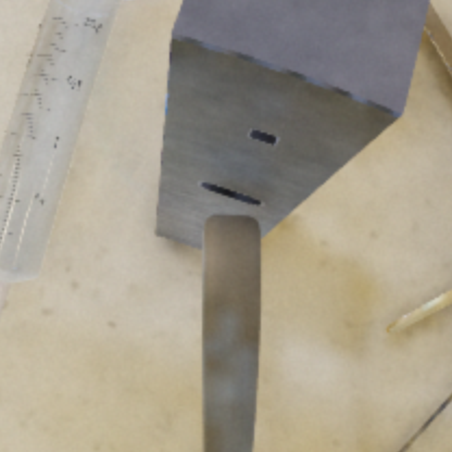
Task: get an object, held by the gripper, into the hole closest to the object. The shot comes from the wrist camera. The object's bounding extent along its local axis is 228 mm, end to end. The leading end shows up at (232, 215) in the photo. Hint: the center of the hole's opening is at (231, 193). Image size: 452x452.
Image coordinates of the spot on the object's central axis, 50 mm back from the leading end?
(228, 411)
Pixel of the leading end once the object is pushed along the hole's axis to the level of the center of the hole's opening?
(240, 188)
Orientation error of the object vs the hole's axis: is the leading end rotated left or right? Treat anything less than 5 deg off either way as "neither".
left
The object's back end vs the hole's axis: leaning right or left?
right
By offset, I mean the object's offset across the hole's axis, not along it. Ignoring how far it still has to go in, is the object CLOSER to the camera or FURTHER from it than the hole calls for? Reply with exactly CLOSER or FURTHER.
CLOSER
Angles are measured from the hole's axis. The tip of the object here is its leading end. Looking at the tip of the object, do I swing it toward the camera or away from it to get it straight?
Toward
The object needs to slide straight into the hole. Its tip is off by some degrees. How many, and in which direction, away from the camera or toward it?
5 degrees, away from the camera.
